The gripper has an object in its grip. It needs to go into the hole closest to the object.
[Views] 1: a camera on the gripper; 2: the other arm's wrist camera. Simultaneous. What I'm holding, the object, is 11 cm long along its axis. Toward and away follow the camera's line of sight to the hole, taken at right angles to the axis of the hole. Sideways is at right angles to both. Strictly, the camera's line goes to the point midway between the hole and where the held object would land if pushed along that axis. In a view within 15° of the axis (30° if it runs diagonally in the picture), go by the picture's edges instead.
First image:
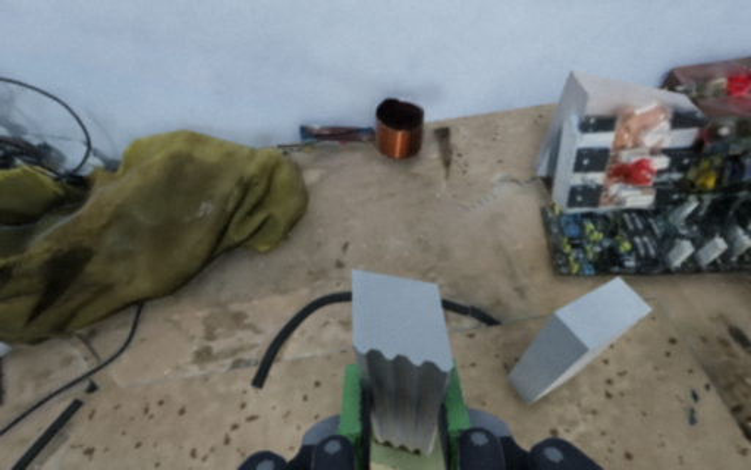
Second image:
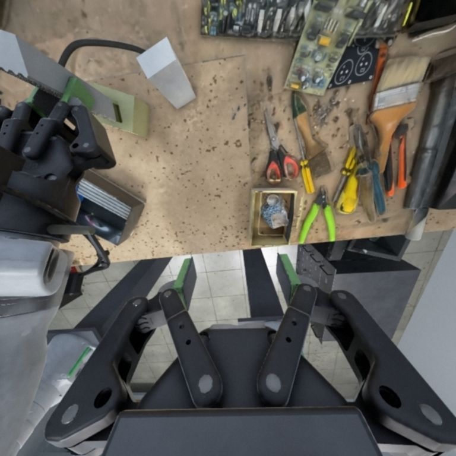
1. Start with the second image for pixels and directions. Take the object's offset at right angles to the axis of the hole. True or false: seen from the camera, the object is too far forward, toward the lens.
True

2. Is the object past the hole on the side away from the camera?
No

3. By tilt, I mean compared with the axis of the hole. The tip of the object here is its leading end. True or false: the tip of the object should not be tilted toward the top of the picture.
False

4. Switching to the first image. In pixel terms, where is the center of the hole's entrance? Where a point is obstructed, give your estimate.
(394, 419)

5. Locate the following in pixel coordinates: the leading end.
(400, 418)

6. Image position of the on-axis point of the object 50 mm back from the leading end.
(398, 385)

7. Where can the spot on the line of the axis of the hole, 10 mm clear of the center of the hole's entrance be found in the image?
(393, 415)

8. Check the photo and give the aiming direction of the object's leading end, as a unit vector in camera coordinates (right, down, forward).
[0.06, 0.65, 0.76]

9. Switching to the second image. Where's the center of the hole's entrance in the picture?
(110, 109)

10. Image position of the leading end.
(104, 108)

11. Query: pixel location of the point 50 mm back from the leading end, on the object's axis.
(72, 90)

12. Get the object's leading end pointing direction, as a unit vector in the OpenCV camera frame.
[0.01, -0.30, 0.96]

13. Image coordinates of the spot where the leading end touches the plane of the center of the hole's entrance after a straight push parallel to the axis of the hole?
(113, 112)

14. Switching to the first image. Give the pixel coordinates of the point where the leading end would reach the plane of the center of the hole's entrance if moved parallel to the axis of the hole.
(400, 425)

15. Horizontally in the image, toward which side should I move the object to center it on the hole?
The left.
